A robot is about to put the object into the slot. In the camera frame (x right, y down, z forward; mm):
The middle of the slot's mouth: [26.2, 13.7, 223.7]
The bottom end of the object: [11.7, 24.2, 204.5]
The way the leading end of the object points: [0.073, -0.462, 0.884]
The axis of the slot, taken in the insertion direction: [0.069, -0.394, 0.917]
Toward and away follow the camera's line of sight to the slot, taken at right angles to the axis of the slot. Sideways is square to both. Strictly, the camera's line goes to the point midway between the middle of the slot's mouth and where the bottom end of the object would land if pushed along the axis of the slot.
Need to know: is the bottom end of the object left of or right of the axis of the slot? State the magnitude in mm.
Left, 13.1 mm
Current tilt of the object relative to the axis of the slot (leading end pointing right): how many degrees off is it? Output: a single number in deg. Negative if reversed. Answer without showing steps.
1
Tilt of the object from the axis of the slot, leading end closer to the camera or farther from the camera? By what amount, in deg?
Closer, 4°
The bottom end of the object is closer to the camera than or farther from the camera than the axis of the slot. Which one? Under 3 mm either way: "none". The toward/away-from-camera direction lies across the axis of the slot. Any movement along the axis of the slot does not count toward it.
none
